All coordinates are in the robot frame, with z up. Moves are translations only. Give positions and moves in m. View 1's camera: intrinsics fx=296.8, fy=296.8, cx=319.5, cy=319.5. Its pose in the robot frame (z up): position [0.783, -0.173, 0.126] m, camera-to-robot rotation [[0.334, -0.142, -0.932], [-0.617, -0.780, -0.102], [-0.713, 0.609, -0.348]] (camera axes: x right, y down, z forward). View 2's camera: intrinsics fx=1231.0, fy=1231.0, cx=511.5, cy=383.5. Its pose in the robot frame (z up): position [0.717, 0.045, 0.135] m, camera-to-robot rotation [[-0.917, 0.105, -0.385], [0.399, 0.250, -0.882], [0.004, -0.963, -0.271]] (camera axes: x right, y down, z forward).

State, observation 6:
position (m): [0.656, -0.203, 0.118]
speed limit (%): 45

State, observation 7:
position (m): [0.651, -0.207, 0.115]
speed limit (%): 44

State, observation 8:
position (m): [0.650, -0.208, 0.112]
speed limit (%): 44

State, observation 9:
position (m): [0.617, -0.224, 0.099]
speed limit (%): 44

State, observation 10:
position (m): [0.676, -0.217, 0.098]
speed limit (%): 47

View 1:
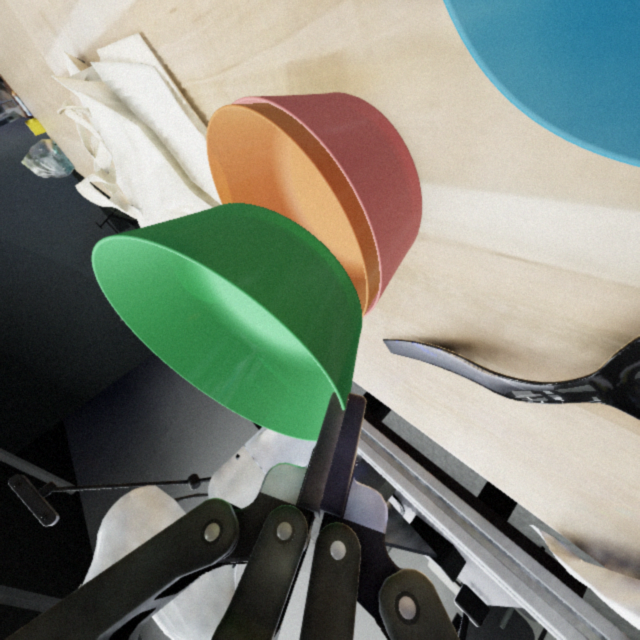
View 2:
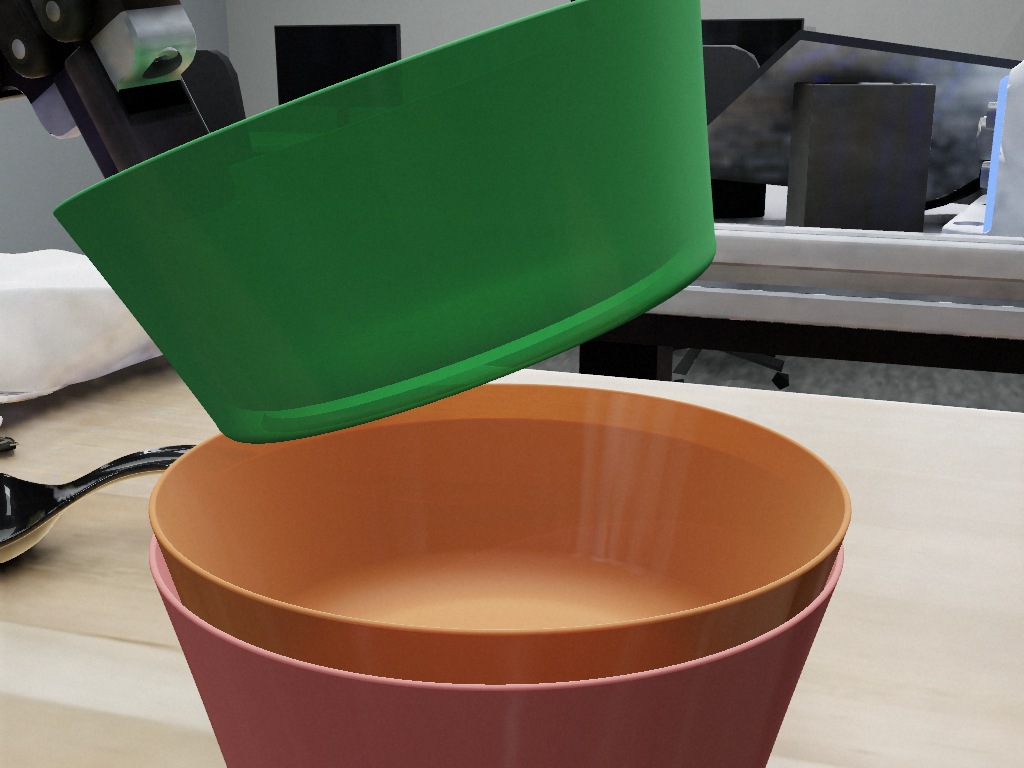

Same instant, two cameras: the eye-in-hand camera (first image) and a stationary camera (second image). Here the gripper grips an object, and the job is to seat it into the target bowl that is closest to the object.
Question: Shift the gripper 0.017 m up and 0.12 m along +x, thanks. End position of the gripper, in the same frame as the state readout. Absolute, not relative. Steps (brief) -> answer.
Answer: Now at [0.676, -0.217, 0.098]
Move by [0.120, 0.000, 0.017]
x: 0.676 + 0.120 = 0.796
y: -0.217 + 0.000 = -0.217
z: 0.098 + 0.017 = 0.115
So: [0.796, -0.217, 0.115]
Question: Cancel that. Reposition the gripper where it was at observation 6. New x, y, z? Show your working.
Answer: Now at [0.676, -0.217, 0.098]
Move by [-0.020, 0.014, 0.020]
x: 0.676 - 0.020 = 0.656
y: -0.217 + 0.014 = -0.203
z: 0.098 + 0.020 = 0.118
So: [0.656, -0.203, 0.118]
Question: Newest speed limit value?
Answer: 47%
